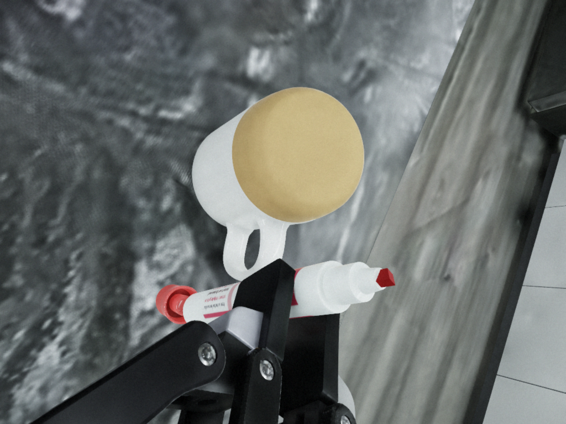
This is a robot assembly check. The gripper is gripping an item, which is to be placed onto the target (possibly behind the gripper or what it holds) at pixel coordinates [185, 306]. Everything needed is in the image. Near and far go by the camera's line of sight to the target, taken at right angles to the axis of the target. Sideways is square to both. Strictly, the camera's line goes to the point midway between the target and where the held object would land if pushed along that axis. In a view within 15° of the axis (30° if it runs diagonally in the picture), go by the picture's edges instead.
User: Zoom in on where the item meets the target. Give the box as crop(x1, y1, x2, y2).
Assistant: crop(140, 250, 240, 350)
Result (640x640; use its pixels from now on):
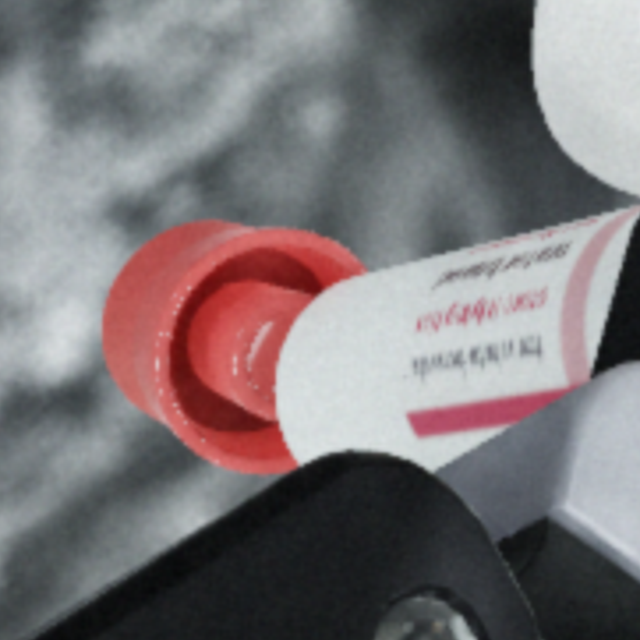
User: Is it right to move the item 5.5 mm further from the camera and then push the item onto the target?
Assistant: Not yet. That move goes the wrong way. Tilt the item's rear end 14 deg toward the bottom of the picture and 6 deg nearer to the camera, pivoting on its leading end. Shift the item 5.5 mm nearer to the camera. Then guide it straight on.
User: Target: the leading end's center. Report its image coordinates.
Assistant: [374, 388]
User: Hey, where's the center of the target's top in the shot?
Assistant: [293, 358]
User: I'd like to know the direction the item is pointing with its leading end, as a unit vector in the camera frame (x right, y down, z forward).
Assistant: [-0.63, 0.25, 0.74]
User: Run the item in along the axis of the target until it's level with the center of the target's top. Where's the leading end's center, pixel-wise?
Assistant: [358, 382]
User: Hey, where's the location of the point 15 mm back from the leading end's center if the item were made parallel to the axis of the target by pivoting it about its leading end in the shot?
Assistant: [439, 414]
